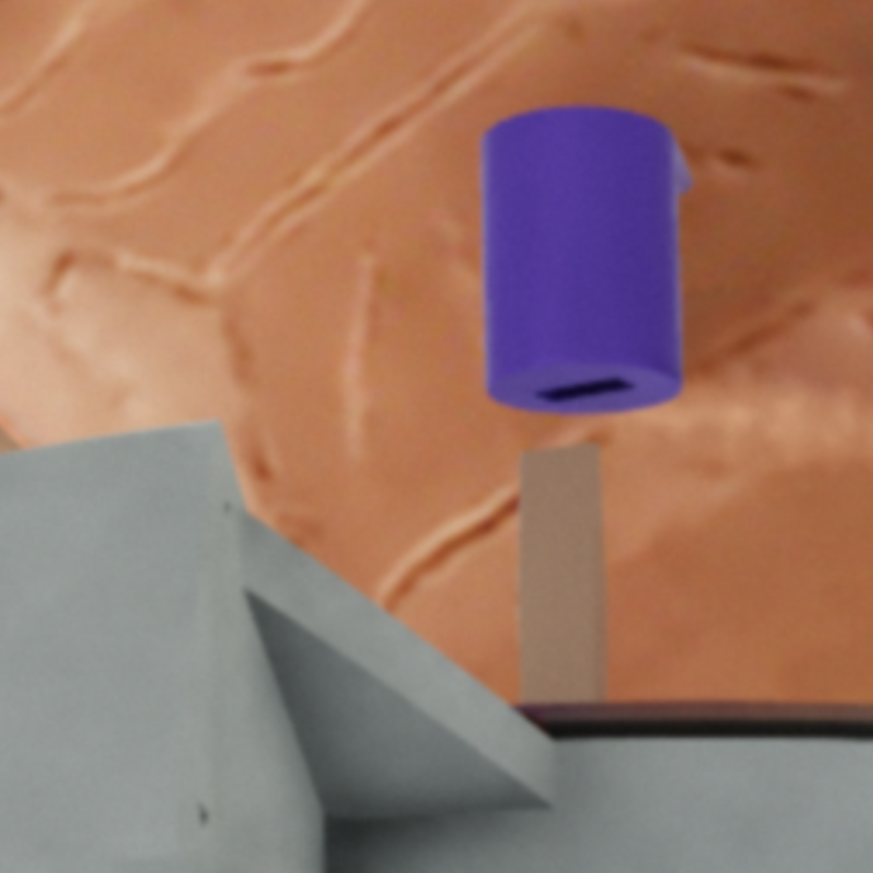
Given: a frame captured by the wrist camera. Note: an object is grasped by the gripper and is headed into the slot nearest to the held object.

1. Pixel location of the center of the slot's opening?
(584, 390)
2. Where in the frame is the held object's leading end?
(559, 448)
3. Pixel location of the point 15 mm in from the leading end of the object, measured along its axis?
(561, 598)
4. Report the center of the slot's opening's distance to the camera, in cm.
16.7 cm
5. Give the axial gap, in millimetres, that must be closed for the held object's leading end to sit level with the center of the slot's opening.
7.1 mm
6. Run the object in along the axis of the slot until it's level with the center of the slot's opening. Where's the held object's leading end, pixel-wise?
(557, 379)
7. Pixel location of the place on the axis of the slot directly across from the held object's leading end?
(585, 457)
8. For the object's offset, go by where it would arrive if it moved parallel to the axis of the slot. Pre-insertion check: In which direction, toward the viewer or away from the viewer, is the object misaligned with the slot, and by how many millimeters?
Toward the viewer, 3.9 mm
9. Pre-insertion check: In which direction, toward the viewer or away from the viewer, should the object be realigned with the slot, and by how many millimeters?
Away from the viewer, 3.9 mm
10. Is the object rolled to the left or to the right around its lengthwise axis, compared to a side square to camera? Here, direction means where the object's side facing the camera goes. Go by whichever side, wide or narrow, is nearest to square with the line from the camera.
left
